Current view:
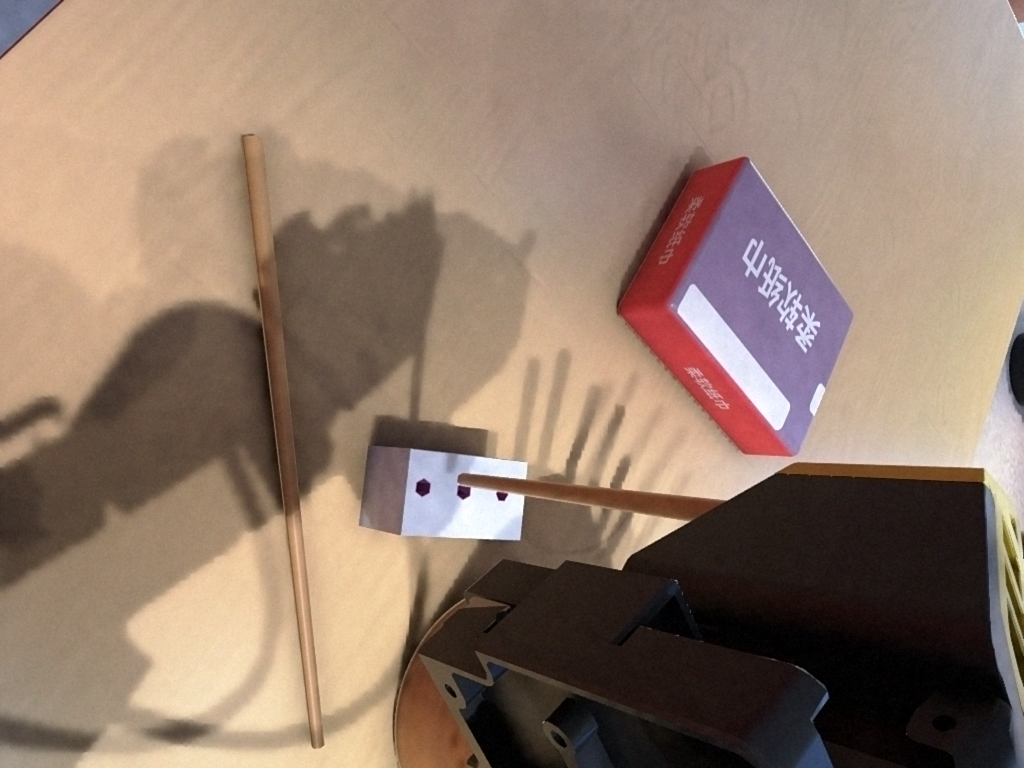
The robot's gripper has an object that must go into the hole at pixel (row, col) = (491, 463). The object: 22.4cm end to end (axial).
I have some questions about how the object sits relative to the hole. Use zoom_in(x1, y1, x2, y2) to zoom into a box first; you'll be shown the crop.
zoom_in(410, 420, 520, 530)
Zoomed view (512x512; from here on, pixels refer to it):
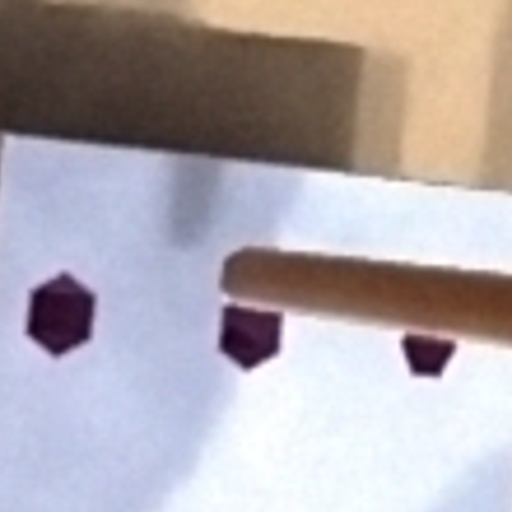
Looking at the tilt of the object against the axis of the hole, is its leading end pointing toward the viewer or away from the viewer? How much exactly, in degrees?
3 degrees away
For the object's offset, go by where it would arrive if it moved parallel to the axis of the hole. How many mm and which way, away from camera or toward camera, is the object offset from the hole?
8.0 mm toward the camera.
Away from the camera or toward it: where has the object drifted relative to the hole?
Toward it
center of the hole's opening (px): (251, 330)
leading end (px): (243, 276)
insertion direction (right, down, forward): [-0.61, 0.02, 0.79]
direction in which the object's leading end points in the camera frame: [-0.56, 0.03, 0.83]
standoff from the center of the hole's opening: 9.5 mm
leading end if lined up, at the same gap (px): (319, 339)
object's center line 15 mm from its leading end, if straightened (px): (356, 289)
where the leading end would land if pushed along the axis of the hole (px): (176, 268)
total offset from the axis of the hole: 9.0 mm
